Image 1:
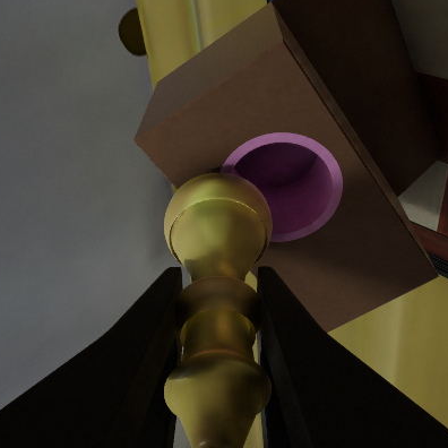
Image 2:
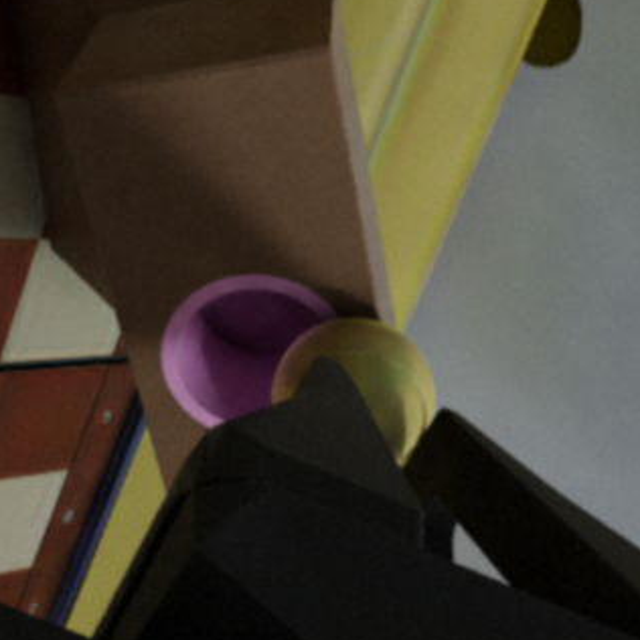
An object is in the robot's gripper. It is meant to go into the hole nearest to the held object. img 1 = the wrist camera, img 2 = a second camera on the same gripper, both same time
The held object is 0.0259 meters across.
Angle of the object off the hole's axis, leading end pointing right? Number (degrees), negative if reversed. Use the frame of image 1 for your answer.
-1.5
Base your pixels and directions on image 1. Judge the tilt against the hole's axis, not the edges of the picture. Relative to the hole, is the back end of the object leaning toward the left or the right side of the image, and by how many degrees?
Toward the right side, 1.5 degrees
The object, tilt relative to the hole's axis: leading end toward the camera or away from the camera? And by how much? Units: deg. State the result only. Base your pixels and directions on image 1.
Toward, 1.2°
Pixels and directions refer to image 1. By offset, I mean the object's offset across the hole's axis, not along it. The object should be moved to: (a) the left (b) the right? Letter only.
b
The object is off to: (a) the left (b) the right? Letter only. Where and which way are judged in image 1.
a
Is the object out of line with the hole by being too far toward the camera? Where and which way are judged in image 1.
No
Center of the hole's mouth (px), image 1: (279, 190)
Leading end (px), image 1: (218, 214)
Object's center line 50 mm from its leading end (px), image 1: (218, 385)
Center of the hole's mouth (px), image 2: (256, 360)
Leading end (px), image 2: (354, 383)
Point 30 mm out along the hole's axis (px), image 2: (242, 467)
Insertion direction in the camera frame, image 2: [0.07, -0.46, 0.88]
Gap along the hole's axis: 0.34 cm
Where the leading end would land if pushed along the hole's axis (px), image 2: (354, 372)
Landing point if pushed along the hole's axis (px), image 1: (218, 207)
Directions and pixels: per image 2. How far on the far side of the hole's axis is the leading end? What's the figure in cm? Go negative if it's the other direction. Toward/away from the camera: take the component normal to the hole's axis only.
0.10
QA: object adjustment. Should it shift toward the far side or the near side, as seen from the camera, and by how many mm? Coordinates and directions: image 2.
Near side, 1.0 mm
